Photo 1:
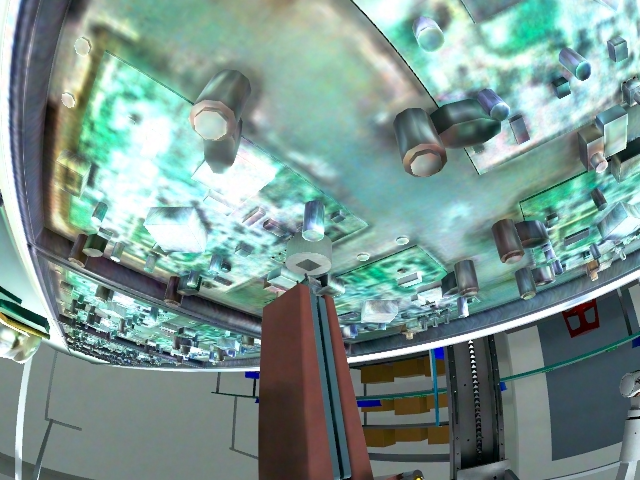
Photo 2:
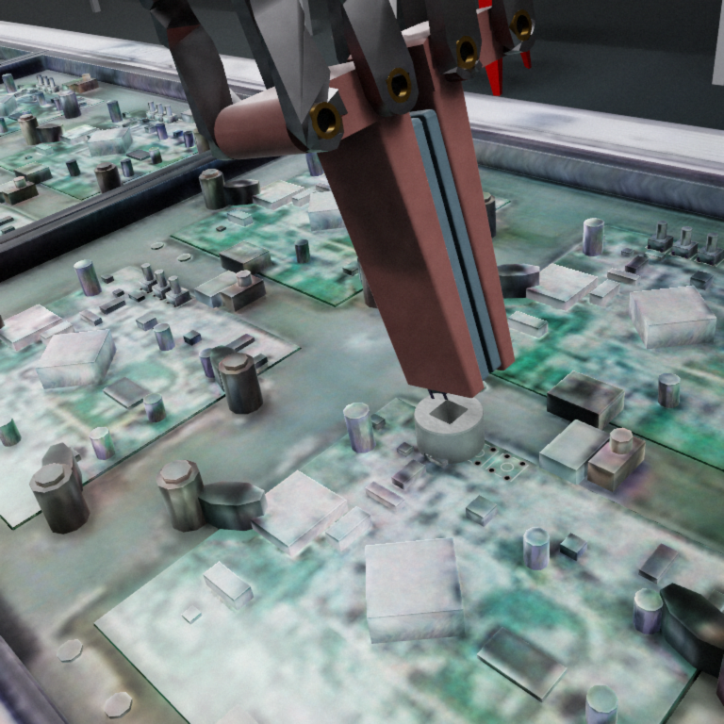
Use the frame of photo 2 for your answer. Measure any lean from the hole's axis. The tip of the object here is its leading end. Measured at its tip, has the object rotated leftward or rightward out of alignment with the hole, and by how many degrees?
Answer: Rightward, 16°
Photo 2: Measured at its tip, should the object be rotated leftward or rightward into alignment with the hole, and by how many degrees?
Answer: Leftward, 16°
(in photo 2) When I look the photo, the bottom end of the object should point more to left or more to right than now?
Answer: left
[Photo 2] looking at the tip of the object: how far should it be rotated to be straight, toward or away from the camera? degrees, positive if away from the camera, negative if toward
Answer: +12°
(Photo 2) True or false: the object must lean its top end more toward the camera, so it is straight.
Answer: True
